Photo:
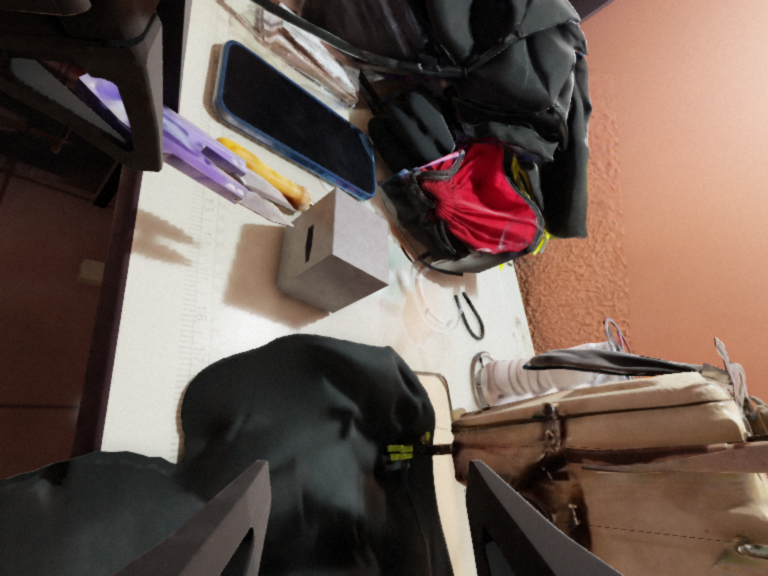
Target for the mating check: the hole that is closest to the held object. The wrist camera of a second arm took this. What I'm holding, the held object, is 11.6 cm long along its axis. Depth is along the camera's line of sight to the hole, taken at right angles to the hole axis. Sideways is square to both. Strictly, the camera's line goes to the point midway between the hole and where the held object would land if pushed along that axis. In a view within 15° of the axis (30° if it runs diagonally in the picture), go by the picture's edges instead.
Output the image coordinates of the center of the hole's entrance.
(308,243)

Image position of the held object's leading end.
(294,219)

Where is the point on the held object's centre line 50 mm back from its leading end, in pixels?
(221,171)

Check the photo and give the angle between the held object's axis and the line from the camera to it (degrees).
64°

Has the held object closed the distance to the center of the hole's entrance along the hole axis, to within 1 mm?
No

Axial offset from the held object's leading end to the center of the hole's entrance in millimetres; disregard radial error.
22.6 mm

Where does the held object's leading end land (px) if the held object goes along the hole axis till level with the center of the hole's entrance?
(323,236)

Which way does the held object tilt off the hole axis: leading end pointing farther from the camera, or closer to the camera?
Farther

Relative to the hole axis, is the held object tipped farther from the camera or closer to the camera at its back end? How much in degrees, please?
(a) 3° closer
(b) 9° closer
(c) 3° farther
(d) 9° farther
a

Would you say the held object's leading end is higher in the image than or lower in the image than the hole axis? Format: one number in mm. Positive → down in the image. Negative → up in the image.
-9.1

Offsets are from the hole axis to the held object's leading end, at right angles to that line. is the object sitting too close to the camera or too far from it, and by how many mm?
too close to the camera, 13.0 mm

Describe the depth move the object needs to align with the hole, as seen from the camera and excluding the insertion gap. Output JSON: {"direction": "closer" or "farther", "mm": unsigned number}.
{"direction": "farther", "mm": 13.0}

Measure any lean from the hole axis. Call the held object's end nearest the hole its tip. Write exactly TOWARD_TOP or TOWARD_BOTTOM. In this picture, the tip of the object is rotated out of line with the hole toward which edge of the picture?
TOWARD_BOTTOM

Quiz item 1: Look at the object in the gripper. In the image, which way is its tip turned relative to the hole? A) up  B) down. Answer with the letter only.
B
